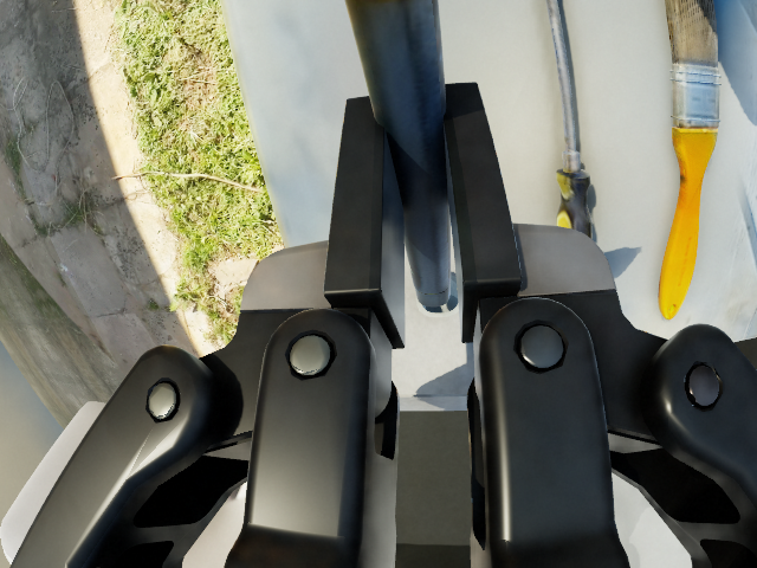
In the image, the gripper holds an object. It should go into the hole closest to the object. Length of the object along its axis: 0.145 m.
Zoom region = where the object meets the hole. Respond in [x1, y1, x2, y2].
[390, 200, 520, 330]
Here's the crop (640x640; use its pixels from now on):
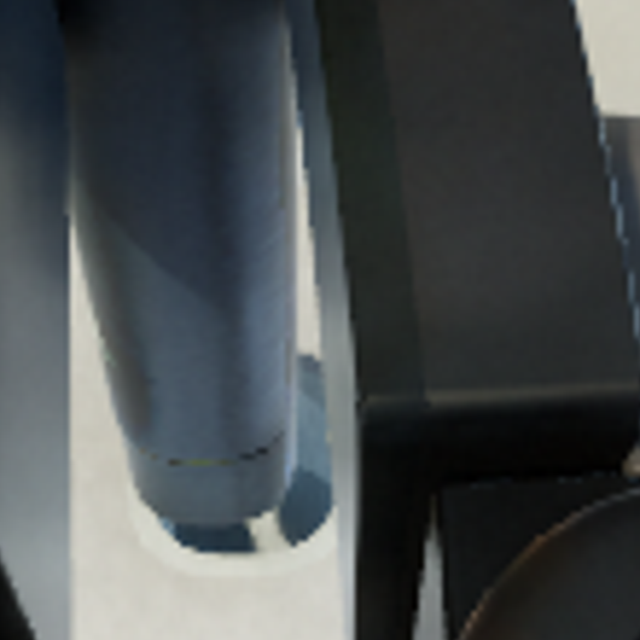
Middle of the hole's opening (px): (243, 468)
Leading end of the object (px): (211, 454)
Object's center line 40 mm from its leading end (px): (174, 115)
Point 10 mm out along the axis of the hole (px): (229, 399)
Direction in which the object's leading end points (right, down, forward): [0.17, 0.41, 0.90]

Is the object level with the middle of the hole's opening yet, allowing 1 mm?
No
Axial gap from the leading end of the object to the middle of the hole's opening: 3.3 mm
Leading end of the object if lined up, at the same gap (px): (238, 446)
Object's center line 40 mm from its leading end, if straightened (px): (119, 85)
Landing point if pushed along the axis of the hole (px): (217, 475)

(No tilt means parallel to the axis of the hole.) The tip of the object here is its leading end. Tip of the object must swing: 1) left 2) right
2

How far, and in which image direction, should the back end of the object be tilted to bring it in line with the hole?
3° to the left

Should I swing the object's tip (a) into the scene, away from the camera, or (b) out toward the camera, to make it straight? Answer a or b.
b
